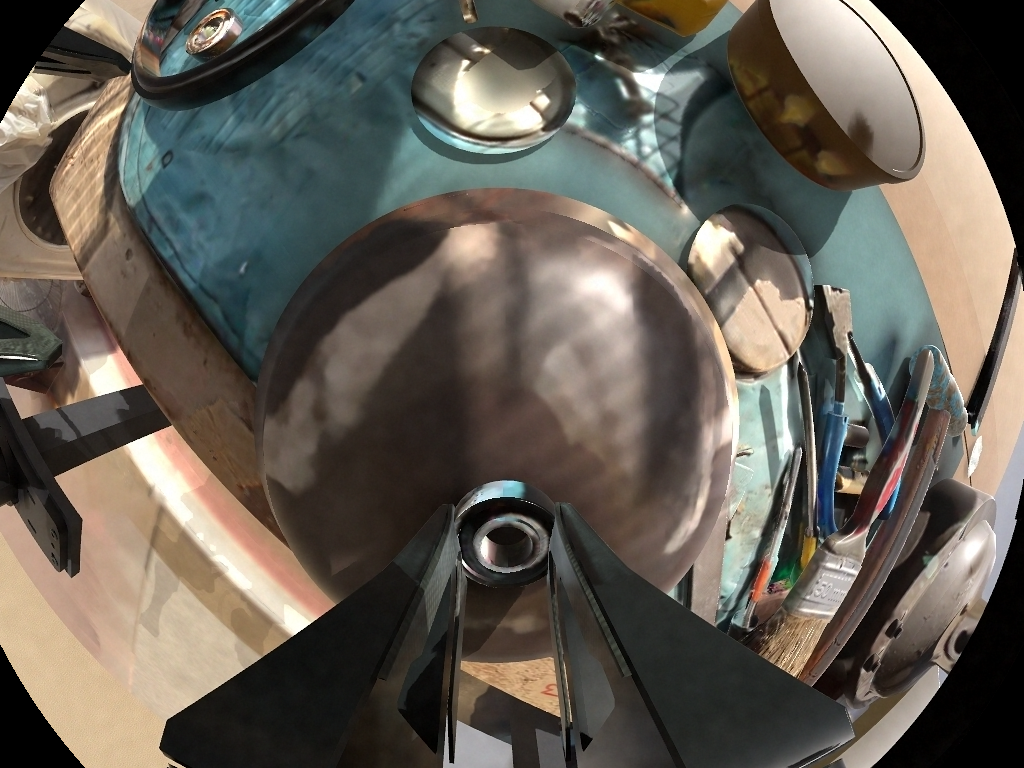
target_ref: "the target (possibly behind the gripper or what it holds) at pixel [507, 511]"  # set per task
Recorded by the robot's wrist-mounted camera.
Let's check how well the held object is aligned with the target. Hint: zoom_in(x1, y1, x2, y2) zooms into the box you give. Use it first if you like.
zoom_in(300, 240, 750, 690)
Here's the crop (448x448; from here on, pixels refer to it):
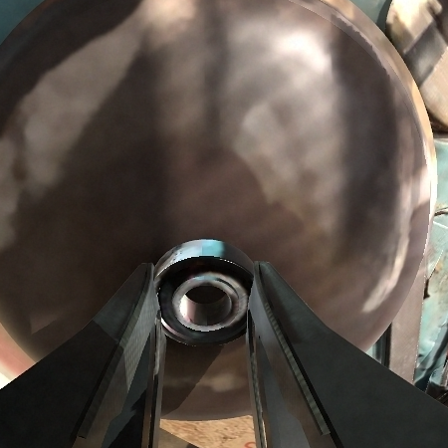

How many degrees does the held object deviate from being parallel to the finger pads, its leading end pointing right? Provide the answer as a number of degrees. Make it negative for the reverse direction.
0

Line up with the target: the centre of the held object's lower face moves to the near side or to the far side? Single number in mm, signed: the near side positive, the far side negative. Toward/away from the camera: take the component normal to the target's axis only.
+1.1

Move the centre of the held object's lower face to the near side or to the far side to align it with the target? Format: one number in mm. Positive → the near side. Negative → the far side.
+1.1

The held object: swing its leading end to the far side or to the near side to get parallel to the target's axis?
Far side

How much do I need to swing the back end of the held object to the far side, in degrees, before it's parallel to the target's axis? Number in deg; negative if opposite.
-4
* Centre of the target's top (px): (206, 270)
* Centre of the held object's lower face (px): (205, 285)
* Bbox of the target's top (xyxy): [68, 130, 339, 371]
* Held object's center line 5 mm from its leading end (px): (205, 296)
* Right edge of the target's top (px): (341, 254)
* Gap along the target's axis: 6.4 mm
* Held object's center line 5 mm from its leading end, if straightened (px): (205, 295)
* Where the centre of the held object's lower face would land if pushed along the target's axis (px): (204, 273)
